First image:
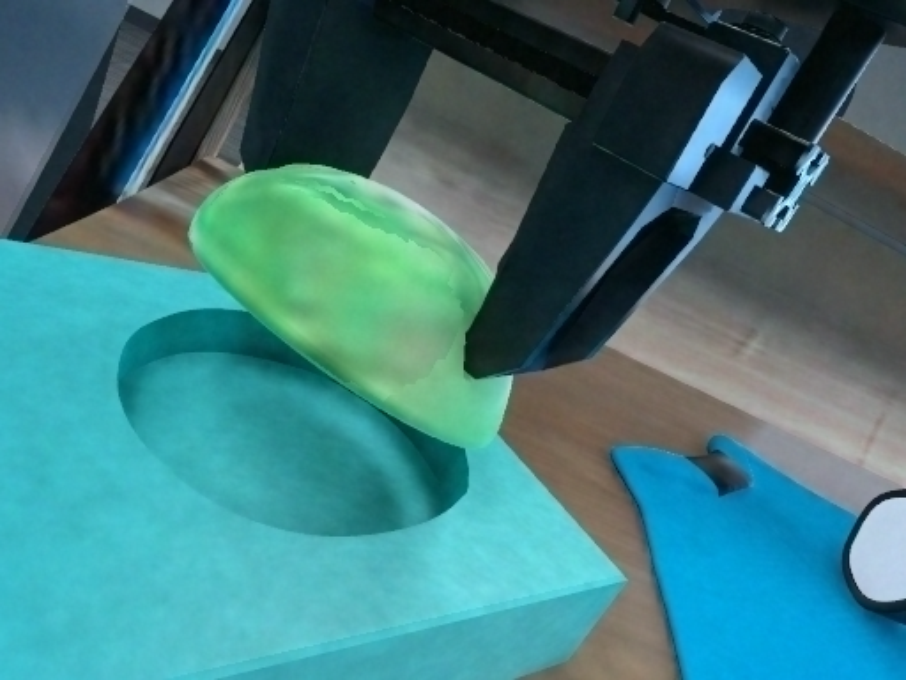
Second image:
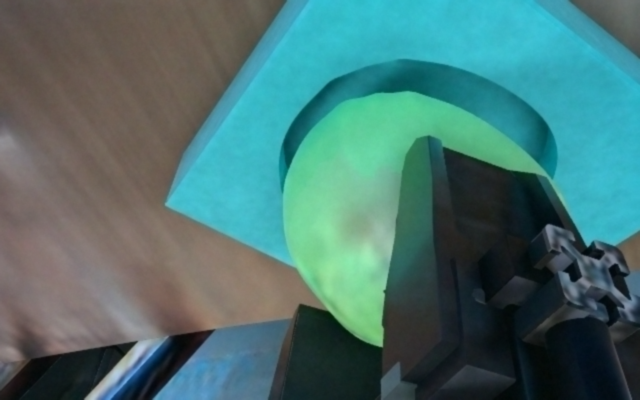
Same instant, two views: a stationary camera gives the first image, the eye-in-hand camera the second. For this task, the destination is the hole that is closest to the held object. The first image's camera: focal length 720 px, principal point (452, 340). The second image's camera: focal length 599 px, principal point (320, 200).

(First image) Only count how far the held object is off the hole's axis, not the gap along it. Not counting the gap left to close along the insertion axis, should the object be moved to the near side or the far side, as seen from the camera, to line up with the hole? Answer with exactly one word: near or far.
far
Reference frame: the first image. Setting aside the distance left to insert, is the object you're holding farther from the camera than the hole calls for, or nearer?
Nearer
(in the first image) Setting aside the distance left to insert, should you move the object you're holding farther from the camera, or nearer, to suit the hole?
Farther
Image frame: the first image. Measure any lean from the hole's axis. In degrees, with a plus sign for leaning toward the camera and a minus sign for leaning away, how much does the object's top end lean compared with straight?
-17.2°
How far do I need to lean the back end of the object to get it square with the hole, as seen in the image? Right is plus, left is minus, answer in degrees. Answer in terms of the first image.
-12.0°
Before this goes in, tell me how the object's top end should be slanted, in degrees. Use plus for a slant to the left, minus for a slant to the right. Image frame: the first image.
+12.0°
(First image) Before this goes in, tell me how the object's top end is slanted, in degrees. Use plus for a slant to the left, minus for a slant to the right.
-12.0°
